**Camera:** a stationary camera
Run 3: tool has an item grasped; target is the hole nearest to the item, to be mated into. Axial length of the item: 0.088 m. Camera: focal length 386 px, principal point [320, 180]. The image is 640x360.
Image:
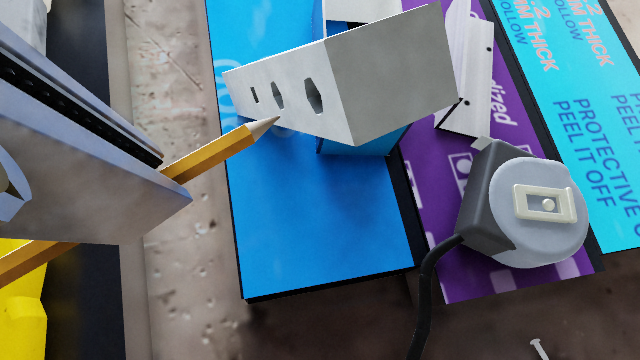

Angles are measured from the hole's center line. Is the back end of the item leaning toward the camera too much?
Yes
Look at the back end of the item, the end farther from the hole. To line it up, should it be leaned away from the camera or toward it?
Away
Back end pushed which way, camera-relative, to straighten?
Away from the camera.
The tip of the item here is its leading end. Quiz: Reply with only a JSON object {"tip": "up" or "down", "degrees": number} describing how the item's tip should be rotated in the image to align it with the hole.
{"tip": "down", "degrees": 7}
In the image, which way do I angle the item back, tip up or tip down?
Tip down
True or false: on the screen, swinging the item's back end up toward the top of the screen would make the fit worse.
False
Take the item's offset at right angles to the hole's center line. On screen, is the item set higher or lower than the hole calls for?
lower
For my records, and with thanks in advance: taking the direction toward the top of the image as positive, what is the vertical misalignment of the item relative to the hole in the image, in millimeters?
-6 mm
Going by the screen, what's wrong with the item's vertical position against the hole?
It's low
